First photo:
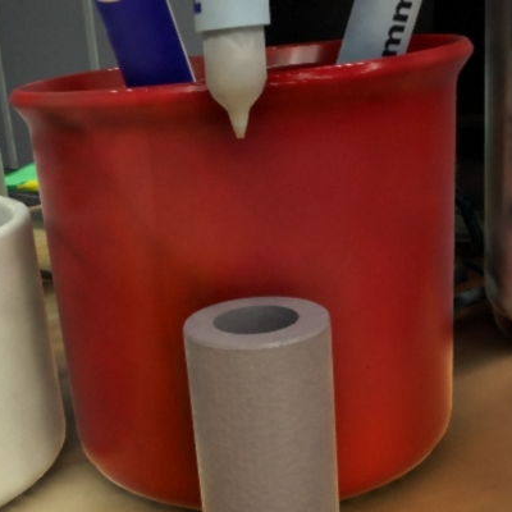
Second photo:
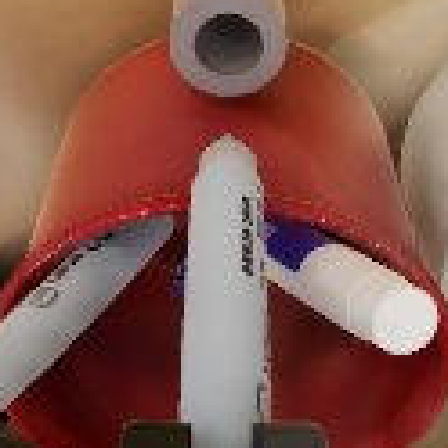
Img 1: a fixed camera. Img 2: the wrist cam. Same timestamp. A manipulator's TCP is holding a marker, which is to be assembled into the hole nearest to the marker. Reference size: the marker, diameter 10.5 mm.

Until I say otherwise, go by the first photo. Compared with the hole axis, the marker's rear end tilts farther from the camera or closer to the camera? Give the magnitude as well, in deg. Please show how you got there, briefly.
If it were straight, the marker would be seen about 82° from end-on
It's seen about 85° from end-on
Its rear end leans 85 - 82 = 3° farther from the camera, so its leading end points closer to the camera
Answer: Farther, 3°
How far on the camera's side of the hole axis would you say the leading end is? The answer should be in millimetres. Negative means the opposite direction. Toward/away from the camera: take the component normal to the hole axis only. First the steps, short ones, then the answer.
The first photo: leading end at (240, 137), hole at (255, 319)
The second photo: leading end at (228, 135), hole at (228, 45)
Let g be the gap along the axis, d the offset away from the first photo's camera, and s the offset to the right in the first photo
s ≈ -0.1 mm
In the first photo it looks 26.5 mm out along the axis: 0.95 g + 0.33 d = 26.5
In the second photo it looks 15.1 mm out along the axis: 0.43 g + 0.9 d - 0.02 s = 15.1
Solving: g = 26.5 mm, d = 4.1 mm
Answer: -4.1
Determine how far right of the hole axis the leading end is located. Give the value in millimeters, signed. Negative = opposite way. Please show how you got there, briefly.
Leading end at (240, 137), hole at (255, 319)
Gap along the axis ≈ 26.6 mm
Pushed straight in, it lands at (254, 310)
Its miss has a component of 0.8 px left
Scale that way ≈ 6.51 px/mm
Offset = 0.8 / 6.51 = 0.1 mm
Answer: -0.1
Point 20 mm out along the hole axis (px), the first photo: (245, 188)
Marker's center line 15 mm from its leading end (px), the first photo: (232, 28)
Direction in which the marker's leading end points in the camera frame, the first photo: [0.11, 0.94, 0.33]
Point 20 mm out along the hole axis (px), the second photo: (228, 95)
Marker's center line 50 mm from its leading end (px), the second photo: (225, 359)
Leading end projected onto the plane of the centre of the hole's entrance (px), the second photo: (228, 64)
